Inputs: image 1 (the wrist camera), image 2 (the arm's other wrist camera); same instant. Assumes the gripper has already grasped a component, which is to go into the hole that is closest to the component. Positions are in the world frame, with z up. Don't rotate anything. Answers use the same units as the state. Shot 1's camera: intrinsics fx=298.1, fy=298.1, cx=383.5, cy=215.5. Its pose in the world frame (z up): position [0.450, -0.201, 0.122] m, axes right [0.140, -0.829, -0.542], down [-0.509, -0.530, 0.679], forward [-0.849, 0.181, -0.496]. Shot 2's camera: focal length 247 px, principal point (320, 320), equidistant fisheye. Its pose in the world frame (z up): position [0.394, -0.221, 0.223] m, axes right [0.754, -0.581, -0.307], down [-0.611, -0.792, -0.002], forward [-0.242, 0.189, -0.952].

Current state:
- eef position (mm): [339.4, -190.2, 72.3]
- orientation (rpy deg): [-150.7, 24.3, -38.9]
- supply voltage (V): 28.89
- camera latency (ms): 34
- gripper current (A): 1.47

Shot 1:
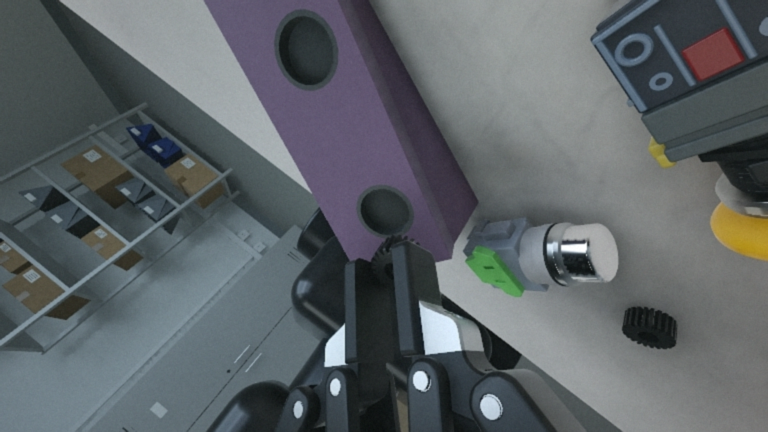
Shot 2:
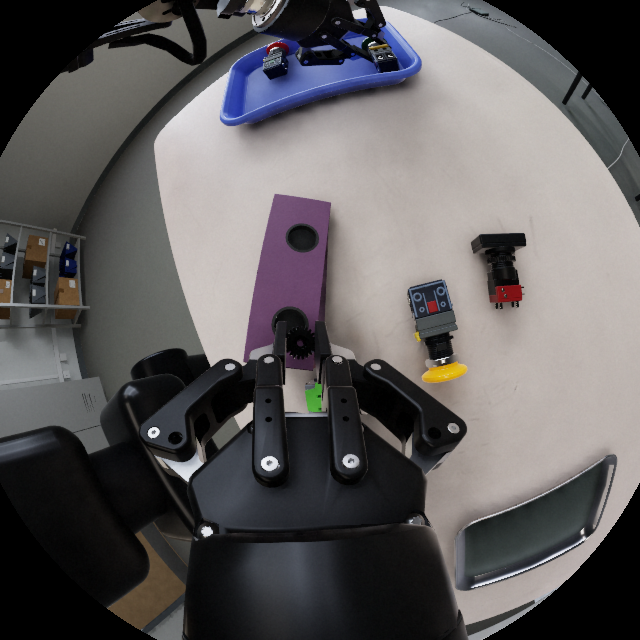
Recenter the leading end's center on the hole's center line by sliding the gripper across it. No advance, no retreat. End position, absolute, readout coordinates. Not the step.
[344.2, -173.6, 72.6]
